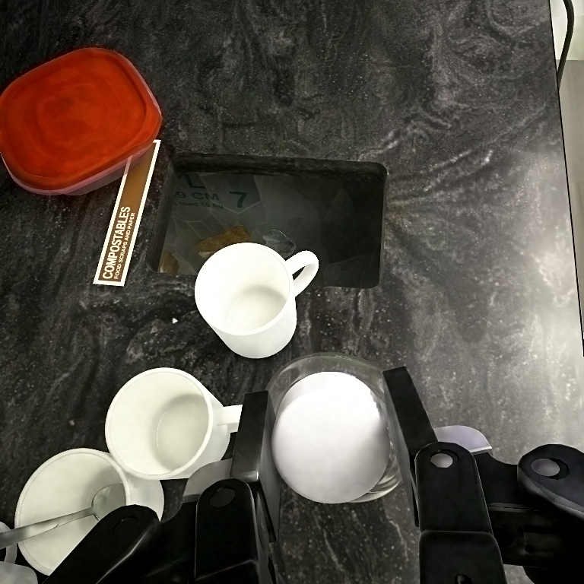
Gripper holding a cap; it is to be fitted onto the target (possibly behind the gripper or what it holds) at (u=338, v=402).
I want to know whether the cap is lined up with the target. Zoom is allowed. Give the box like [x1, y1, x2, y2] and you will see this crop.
[230, 330, 420, 520]
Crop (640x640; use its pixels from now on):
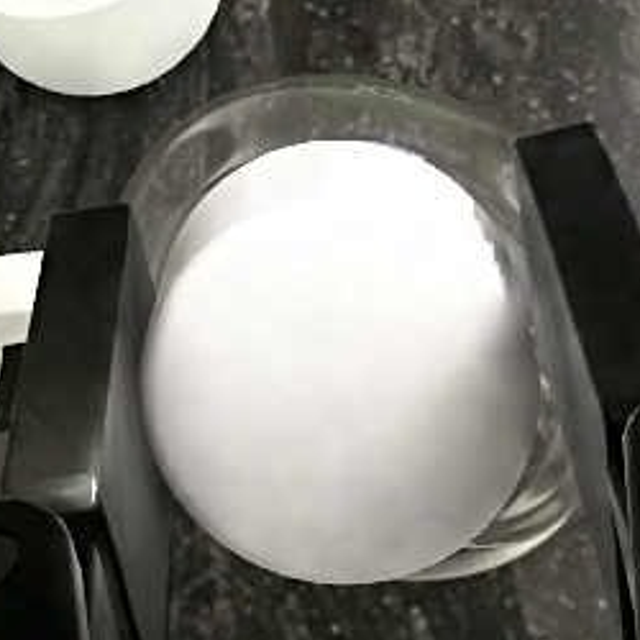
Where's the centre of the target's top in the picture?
[367, 245]
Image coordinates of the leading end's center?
[338, 316]
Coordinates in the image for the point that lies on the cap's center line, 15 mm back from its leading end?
[338, 385]
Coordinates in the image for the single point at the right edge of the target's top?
[476, 244]
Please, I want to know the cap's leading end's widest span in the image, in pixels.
365 px
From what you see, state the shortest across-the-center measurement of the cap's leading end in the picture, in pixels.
348 px
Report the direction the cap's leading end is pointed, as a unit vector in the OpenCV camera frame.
[0.08, -0.09, 0.99]
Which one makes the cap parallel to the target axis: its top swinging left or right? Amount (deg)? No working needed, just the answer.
Right, 1°
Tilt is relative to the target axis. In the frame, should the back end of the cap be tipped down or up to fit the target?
up
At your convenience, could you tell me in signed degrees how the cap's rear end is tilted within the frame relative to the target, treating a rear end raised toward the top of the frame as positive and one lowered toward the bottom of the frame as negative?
-27°
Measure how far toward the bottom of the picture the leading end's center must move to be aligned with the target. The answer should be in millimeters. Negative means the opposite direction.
-8.0
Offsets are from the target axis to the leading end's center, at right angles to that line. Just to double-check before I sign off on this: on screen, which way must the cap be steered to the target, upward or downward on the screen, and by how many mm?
Upward, 8.0 mm
